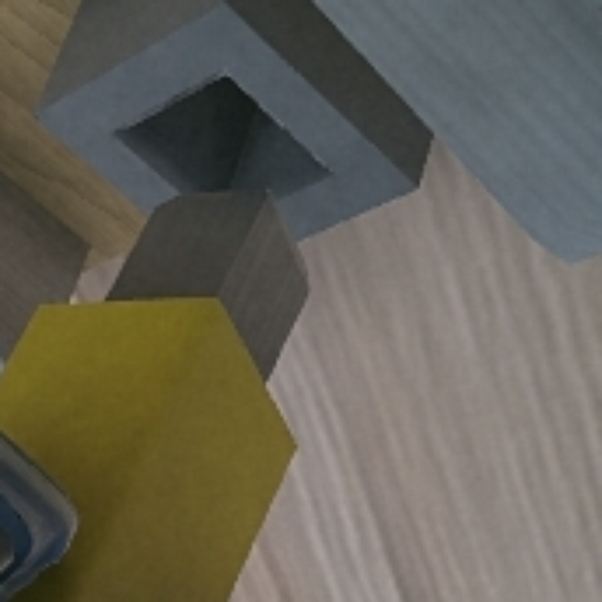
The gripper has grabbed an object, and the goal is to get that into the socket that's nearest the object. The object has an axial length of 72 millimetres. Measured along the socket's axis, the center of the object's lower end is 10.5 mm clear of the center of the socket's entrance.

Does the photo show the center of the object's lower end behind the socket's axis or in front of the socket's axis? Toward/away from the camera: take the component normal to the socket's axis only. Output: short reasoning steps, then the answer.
Leading end at x=243, y=228, socket at x=221, y=152
Gap along the axis ≈ 10.5 mm
Pushed straight in, it lands at x=270, y=147
Its miss has a component of 21.1 px toward the viewer
Scale that way ≈ 6.85 px/mm
Offset = 21.1 / 6.85 = 3.1 mm
Answer: In front
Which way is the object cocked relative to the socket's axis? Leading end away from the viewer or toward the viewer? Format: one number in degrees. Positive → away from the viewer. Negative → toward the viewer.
2
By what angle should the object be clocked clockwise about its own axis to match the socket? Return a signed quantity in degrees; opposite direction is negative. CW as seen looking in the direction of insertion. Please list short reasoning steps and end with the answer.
Across its leading end, its midline runs from x=194, y=231 to x=293, y=224
Matched to the socket, that would run from x=204, y=244 to x=283, y=210
So it's rolled about 19° clockwise
Answer: -19
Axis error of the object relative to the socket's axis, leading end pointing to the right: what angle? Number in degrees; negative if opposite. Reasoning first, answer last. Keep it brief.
Leading end at x=243, y=228
30 mm back along its center line: x=122, y=465
If it were straight, that would be at x=156, y=485
The difference has a component of 39.3 px to the left
At about 11.53 px/mm, that's 39.3 / 11.53 = 3.4 mm
Its back end leans asin(3.4 / 30) = 7° that way, so its leading end points to the right
Answer: 7
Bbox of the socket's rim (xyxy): [117, 75, 327, 223]
